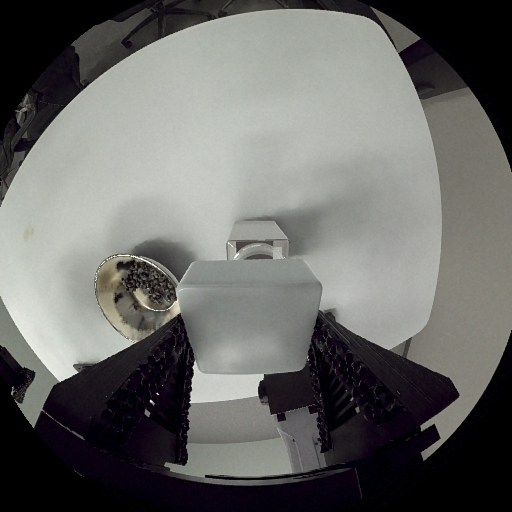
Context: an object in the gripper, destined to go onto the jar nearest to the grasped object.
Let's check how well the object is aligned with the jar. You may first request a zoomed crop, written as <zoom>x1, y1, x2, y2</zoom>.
<zoom>170, 180, 350, 360</zoom>
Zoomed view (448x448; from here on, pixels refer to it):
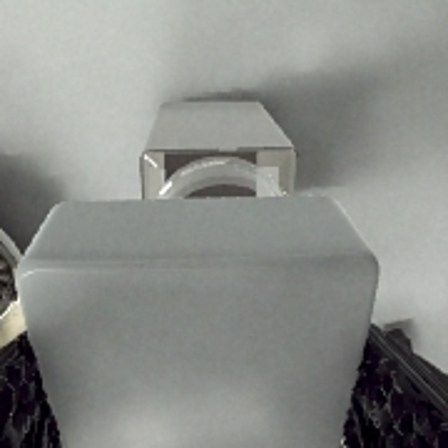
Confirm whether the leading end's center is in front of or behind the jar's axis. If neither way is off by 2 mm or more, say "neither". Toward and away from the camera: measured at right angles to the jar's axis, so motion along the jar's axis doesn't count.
In front
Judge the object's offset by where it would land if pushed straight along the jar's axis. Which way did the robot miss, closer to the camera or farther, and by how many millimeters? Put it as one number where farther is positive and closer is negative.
-13 mm
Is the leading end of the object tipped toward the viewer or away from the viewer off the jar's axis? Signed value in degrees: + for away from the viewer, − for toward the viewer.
-2
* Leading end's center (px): (198, 320)
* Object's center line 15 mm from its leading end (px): (199, 366)
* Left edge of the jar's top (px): (148, 254)
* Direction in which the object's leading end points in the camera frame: [-0.05, -0.37, 0.93]
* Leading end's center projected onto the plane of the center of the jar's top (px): (195, 216)
